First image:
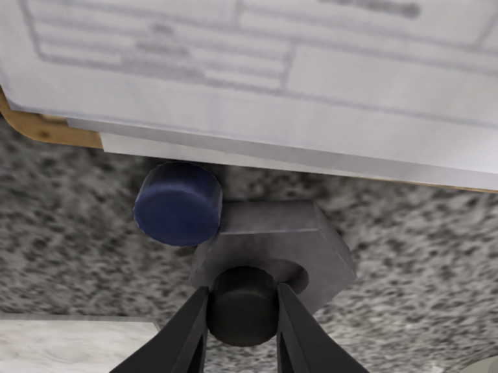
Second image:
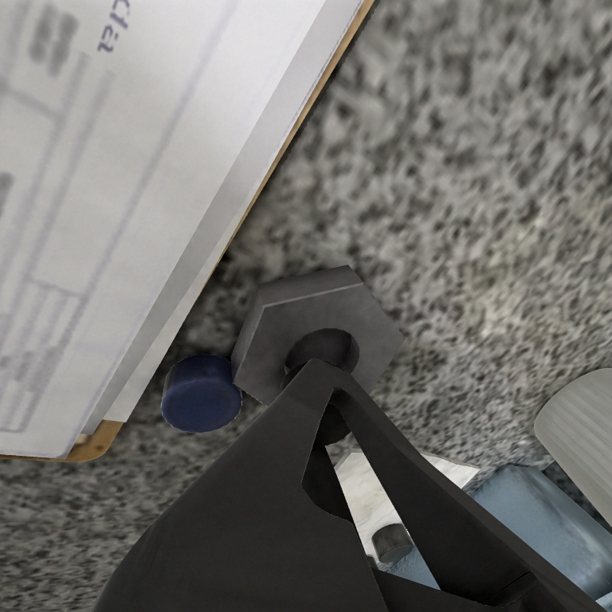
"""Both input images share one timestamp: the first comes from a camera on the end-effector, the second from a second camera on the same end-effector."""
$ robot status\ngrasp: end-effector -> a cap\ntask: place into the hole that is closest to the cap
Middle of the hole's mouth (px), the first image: [271, 281]
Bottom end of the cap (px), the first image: [244, 292]
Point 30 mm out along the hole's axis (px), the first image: [275, 372]
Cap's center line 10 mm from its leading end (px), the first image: [243, 314]
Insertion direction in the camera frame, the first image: [0.02, -0.64, 0.77]
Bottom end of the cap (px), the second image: [316, 390]
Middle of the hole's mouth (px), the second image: [322, 361]
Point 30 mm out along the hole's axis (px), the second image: [355, 437]
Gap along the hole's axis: 3.6 mm
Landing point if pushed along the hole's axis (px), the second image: [313, 382]
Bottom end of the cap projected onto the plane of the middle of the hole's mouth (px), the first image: [244, 283]

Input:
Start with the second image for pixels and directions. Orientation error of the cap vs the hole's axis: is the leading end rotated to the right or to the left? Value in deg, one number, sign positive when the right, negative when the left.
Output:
11

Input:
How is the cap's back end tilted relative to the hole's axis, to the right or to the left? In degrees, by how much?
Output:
Left, 11 degrees

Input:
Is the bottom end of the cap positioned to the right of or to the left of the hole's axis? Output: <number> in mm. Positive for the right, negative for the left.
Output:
-5.7

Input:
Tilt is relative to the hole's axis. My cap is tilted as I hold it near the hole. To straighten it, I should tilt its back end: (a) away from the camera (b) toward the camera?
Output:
a

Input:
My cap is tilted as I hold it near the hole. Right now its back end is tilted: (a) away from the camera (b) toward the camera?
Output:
b

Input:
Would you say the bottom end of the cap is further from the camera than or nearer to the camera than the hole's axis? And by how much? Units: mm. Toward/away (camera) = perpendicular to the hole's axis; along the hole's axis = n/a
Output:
Further, 8.0 mm
